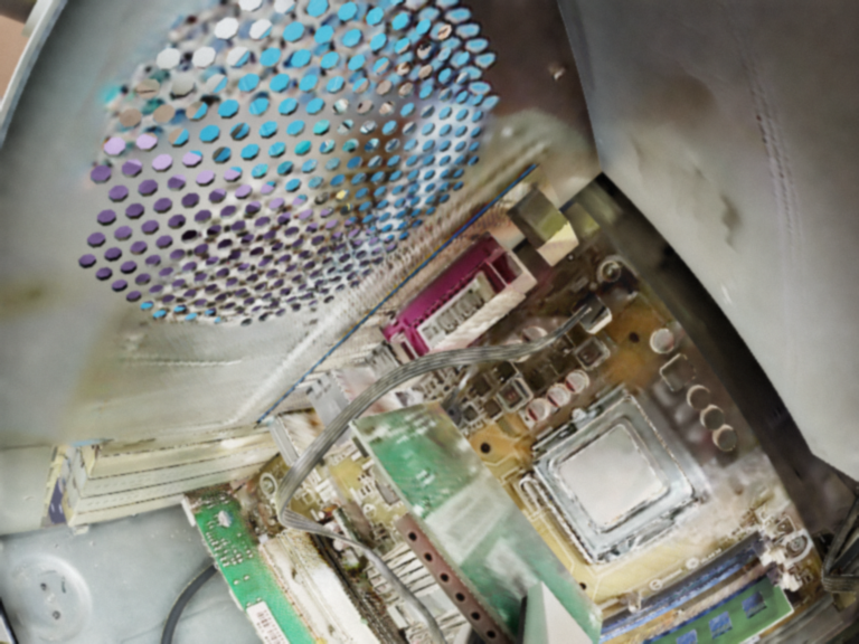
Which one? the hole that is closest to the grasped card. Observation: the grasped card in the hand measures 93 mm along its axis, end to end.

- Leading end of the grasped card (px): (390, 417)
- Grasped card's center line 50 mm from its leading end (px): (496, 560)
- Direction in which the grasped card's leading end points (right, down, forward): [-0.58, -0.75, 0.32]
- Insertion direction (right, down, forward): [-0.54, -0.78, 0.32]
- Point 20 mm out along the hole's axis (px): (260, 302)
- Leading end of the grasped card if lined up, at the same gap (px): (330, 437)
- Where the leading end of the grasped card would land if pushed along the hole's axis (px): (295, 256)
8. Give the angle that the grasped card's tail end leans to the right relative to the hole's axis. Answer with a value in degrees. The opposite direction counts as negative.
3
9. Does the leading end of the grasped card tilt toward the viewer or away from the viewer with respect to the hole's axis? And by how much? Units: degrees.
Away, 1°
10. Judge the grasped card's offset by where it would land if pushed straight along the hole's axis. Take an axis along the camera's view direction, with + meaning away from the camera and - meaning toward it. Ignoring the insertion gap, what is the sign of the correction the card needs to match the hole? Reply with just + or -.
-
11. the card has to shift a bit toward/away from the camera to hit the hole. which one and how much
toward, 16.1 mm
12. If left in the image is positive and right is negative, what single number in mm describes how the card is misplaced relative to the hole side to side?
-16.2 mm
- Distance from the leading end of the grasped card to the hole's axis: 22.8 mm
